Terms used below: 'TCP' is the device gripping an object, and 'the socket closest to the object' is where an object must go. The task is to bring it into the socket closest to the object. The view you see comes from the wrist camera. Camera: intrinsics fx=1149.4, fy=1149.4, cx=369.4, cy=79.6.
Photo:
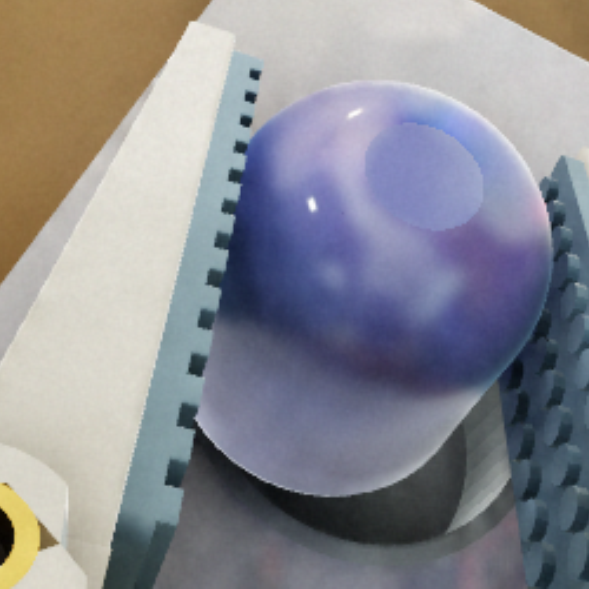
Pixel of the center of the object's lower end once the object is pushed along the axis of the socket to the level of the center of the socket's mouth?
(311, 361)

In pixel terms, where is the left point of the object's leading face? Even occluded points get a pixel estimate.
(170, 332)

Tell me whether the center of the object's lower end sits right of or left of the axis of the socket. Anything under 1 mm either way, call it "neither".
left

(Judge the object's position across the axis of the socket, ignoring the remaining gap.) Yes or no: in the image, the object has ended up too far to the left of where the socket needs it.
Yes

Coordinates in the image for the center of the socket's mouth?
(370, 366)

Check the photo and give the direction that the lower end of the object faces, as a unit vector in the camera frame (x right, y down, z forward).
[-0.30, 0.61, 0.74]

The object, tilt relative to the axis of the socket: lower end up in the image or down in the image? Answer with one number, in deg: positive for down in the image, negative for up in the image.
1

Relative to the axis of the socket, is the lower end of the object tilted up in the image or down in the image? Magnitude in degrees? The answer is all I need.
1° down

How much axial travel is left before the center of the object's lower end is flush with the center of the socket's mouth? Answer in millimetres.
2.1 mm

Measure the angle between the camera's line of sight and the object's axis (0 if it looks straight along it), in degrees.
30

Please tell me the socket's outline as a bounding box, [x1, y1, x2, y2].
[199, 217, 528, 545]

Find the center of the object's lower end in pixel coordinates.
(317, 352)

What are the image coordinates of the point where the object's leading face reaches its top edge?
(320, 226)

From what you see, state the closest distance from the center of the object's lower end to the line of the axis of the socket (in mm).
6.3
